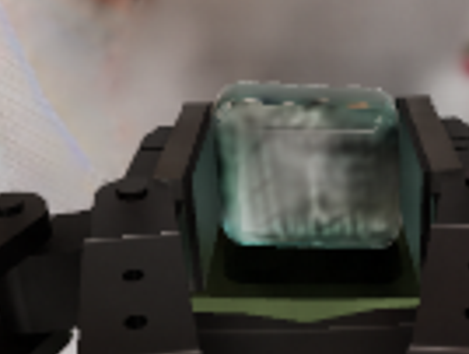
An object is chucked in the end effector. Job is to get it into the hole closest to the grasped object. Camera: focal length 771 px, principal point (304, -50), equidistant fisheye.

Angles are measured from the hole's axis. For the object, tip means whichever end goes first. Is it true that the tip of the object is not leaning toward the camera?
No

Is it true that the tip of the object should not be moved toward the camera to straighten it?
Yes
